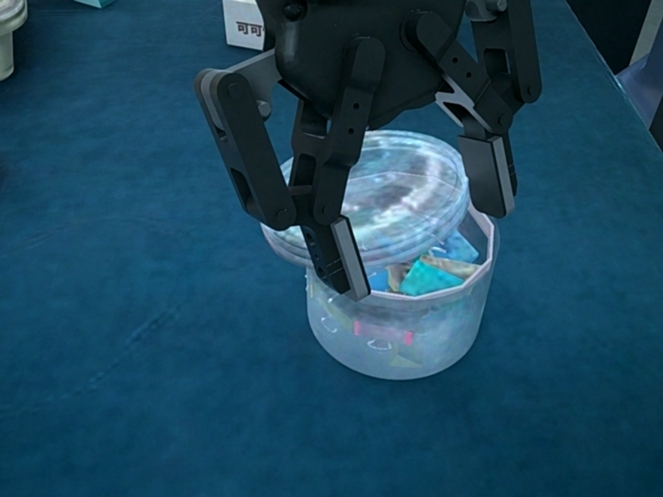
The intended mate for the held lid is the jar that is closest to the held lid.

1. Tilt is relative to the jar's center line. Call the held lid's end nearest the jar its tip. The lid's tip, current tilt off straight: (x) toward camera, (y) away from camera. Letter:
x
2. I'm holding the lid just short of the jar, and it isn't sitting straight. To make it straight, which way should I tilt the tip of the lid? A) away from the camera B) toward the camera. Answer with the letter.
A
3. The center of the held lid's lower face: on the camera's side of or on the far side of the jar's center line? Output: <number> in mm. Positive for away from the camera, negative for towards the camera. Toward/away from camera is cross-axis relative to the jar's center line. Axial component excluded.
-2.4
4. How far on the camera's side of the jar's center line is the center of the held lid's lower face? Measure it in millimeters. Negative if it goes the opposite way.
2.4
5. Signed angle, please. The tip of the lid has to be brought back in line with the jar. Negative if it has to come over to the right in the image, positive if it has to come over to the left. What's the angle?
12°
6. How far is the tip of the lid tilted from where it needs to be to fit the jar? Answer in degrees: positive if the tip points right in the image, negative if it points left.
+12°
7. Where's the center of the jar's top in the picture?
[401, 228]
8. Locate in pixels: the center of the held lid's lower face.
[364, 204]
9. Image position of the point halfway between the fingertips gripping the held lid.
[427, 252]
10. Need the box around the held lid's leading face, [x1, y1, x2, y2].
[263, 149, 469, 272]
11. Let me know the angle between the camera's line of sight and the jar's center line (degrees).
47 degrees
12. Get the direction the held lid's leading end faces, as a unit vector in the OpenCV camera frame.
[0.20, 0.78, 0.60]
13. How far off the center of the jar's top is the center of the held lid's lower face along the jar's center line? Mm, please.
16.4 mm
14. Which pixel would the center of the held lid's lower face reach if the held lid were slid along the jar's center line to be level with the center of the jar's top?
[362, 229]
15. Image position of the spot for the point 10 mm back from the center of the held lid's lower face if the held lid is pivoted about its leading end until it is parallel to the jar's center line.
[365, 188]
